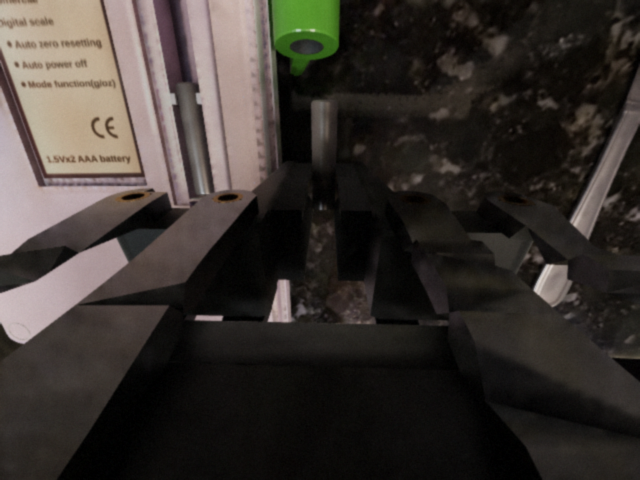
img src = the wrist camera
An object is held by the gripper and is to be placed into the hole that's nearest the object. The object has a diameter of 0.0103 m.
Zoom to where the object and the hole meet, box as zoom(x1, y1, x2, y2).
zoom(210, 20, 420, 230)
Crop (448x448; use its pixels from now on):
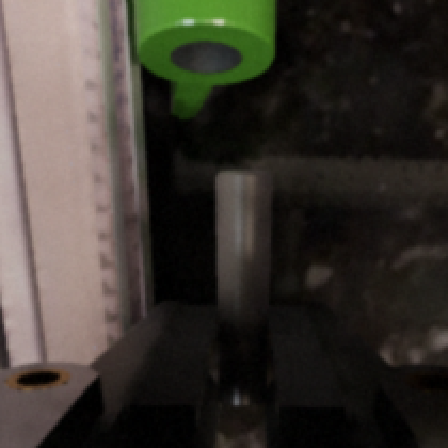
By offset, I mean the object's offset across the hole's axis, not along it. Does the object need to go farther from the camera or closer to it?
Farther from the camera, by 2 mm.
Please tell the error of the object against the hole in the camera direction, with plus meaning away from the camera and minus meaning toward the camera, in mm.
-2 mm
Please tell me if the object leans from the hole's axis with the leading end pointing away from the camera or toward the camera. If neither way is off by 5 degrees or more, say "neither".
toward
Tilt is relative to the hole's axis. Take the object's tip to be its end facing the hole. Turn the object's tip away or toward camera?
away
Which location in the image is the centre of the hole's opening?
(206, 58)
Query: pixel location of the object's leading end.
(244, 171)
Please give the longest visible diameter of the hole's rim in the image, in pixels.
64 px
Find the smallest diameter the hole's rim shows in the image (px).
29 px
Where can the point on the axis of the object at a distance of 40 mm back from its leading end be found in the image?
(242, 386)
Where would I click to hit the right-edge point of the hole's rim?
(238, 58)
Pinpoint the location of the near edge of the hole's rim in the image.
(205, 42)
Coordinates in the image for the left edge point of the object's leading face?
(215, 171)
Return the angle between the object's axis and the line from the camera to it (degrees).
85 degrees
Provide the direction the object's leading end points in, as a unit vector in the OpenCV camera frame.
[0.00, -0.90, -0.43]
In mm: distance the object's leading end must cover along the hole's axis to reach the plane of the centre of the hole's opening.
18 mm
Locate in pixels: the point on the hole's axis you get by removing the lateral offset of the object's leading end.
(208, 174)
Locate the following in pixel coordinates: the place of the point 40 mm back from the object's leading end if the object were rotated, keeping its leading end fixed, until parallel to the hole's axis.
(244, 391)
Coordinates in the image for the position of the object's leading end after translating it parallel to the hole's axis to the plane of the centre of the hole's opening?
(244, 53)
